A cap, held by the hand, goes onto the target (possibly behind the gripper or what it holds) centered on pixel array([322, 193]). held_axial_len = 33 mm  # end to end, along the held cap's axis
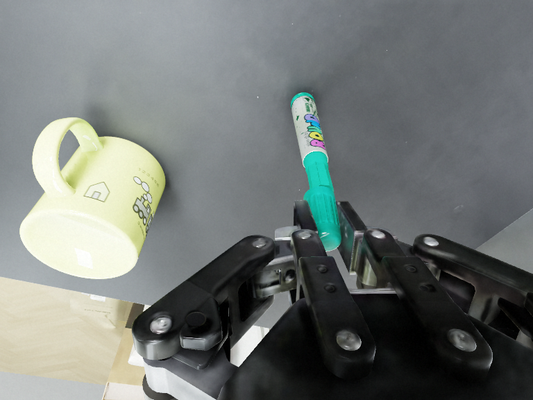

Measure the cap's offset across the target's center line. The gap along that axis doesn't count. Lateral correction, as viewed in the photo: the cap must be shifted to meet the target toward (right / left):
Right
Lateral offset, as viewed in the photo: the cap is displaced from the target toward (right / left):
Left
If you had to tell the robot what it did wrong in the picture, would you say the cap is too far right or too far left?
I'd say it's too far left.
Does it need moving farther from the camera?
Yes.
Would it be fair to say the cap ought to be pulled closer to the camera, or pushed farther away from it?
pushed
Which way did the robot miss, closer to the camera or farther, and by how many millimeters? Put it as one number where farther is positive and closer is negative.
-1.6 mm
